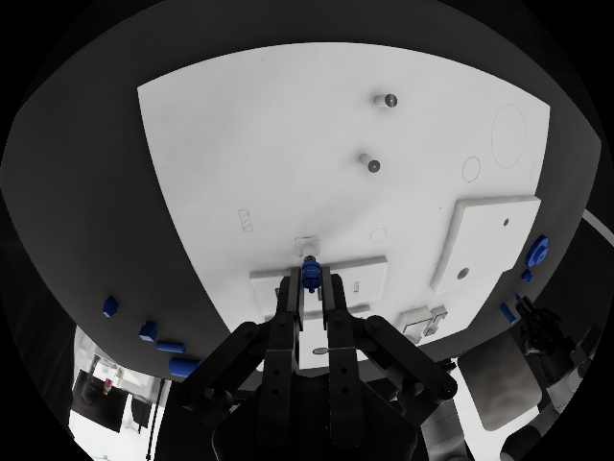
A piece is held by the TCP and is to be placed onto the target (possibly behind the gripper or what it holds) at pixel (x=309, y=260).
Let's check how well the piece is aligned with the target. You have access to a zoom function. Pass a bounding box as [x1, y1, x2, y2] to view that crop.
[250, 220, 350, 320]
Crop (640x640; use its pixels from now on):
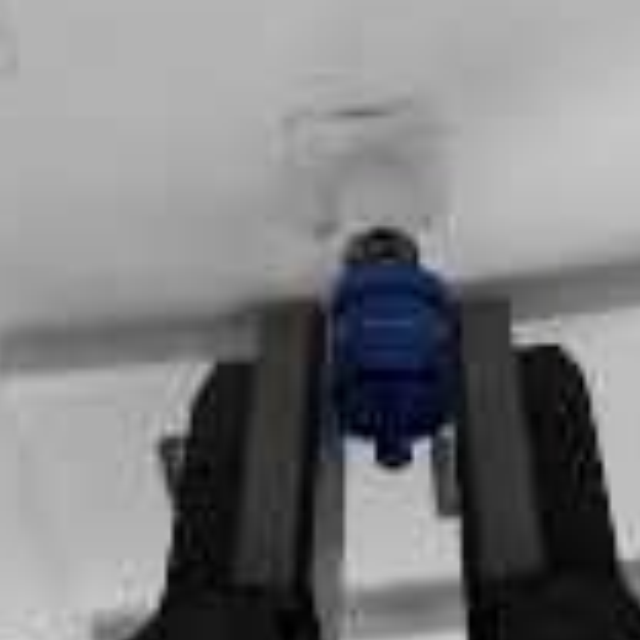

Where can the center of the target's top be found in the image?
[381, 260]

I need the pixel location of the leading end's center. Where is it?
[388, 303]

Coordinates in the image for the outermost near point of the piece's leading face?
[381, 257]

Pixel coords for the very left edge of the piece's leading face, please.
[323, 308]

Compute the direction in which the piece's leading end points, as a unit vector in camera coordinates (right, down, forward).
[0.00, -0.59, 0.81]

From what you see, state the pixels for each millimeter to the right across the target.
9.1

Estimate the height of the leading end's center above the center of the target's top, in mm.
1.6 mm

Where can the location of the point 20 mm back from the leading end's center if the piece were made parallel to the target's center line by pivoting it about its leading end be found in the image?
[406, 435]

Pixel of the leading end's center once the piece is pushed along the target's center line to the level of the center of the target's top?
[386, 294]

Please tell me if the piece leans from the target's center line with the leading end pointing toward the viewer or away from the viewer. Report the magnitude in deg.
Toward, 3°

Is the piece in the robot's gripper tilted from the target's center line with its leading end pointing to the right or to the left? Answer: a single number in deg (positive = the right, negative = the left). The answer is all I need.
5

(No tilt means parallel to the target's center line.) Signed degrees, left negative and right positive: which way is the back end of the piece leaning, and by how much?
-5°

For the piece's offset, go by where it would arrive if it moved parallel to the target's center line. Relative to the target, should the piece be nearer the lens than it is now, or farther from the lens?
Nearer

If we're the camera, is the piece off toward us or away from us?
away from us

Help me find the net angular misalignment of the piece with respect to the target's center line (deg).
6°
